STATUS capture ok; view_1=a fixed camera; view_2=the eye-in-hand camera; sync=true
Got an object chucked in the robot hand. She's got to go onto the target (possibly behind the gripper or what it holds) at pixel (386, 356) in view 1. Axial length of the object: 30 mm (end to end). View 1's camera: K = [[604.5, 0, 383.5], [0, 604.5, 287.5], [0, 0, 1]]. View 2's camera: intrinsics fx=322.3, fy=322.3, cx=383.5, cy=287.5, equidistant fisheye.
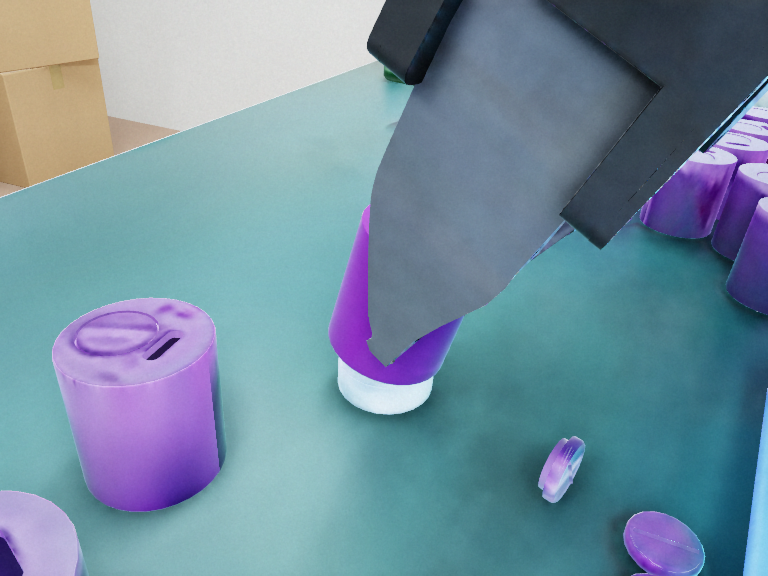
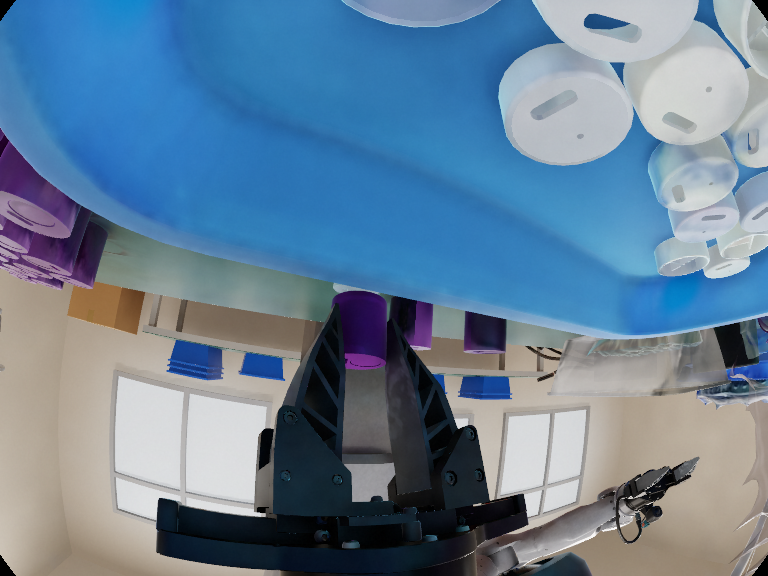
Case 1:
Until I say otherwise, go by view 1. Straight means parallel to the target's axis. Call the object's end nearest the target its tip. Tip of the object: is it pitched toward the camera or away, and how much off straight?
Away, 4°
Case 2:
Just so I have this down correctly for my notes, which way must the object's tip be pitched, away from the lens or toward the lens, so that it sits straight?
Toward
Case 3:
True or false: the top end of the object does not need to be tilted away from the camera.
False
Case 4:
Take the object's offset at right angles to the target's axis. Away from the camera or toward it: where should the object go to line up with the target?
Away from it
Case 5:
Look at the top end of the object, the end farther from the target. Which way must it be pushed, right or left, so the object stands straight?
Left
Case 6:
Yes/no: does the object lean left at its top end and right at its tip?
no
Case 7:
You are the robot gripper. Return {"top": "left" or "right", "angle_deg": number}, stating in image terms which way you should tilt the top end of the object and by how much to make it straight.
{"top": "left", "angle_deg": 13}
